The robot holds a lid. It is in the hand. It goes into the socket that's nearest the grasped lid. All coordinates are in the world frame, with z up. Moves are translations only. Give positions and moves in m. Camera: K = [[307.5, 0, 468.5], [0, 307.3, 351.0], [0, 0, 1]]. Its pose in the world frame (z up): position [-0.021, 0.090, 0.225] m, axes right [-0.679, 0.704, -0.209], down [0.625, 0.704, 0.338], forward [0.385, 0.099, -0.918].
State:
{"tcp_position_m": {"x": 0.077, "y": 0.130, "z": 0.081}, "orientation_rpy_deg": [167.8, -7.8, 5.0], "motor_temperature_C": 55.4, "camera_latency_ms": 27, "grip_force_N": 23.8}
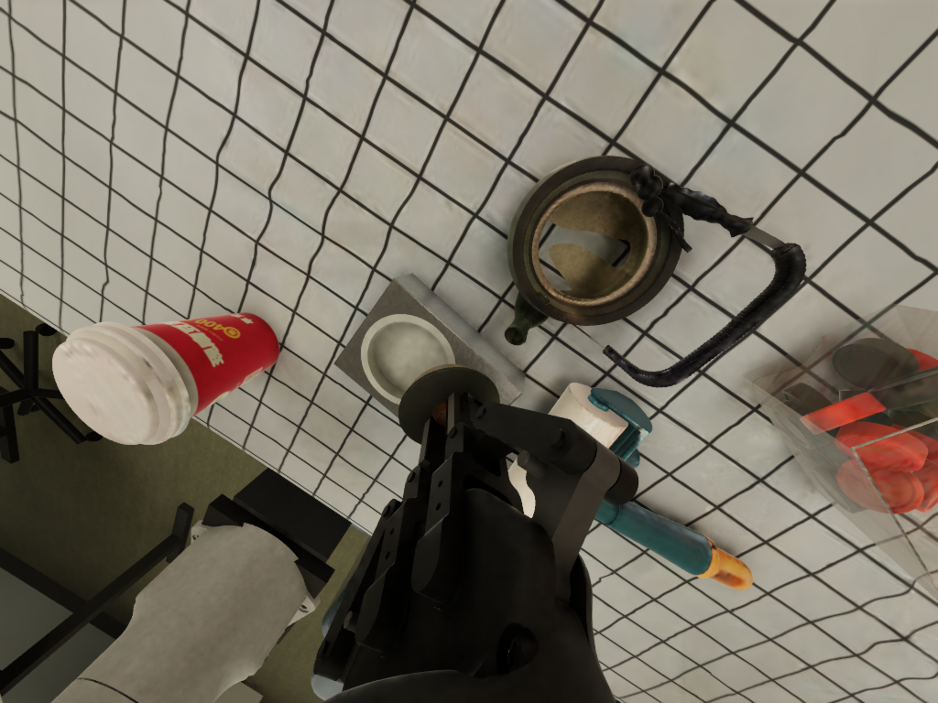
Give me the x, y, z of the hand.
{"x": 0.077, "y": 0.130, "z": 0.081}
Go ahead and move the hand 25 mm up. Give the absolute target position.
{"x": 0.077, "y": 0.130, "z": 0.106}
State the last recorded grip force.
23.8 N
